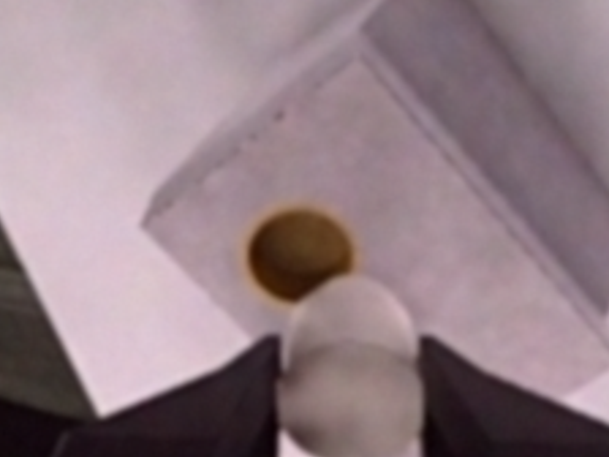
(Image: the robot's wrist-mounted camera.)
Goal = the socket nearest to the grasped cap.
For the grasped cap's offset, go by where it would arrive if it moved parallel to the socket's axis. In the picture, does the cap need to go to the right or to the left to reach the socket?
It needs to go to the left.
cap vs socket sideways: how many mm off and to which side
11.4 mm, right
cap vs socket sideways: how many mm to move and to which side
11.4 mm, left
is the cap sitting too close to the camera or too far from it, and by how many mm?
too close to the camera, 4.1 mm
